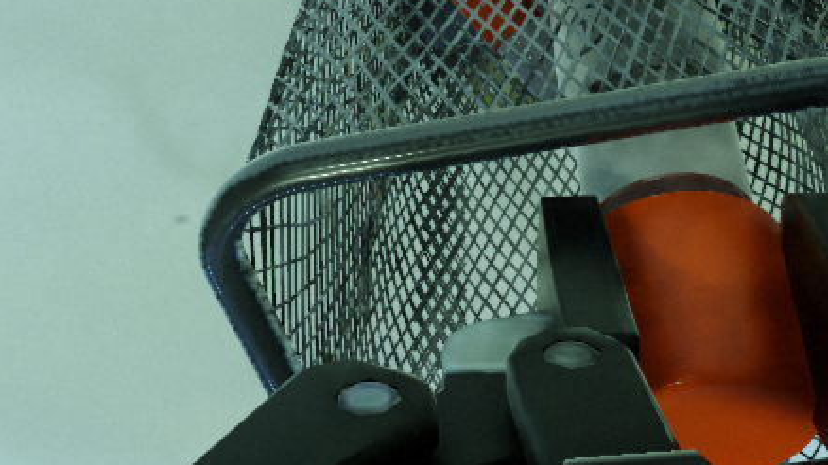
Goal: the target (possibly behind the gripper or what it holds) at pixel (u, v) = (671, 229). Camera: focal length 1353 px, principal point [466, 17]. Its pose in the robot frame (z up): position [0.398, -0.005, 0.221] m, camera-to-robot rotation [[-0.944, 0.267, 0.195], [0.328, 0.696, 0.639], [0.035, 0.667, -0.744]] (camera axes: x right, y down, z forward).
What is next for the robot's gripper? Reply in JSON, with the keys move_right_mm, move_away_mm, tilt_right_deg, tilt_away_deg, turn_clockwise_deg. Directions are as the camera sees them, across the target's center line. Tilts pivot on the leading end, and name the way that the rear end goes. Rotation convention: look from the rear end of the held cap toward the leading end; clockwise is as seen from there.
{"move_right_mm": -0.1, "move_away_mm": 7.8, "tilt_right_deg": 1, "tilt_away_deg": -4, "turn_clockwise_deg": 0}
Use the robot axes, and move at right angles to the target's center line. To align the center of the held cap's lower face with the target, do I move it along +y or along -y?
+y
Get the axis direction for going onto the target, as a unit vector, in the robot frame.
[0.00, 0.00, -1.00]
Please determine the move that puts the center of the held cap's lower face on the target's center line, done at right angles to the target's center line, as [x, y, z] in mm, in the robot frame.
[1.0, 7.8, 0.0]
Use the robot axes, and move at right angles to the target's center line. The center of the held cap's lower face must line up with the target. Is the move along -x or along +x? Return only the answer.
+x
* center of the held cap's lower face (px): [677, 253]
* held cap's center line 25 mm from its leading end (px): [708, 433]
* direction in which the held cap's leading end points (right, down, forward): [-0.04, -0.72, 0.70]
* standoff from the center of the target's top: 10 mm
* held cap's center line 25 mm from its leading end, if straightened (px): [709, 426]
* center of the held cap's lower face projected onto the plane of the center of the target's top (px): [665, 193]
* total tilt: 4 deg
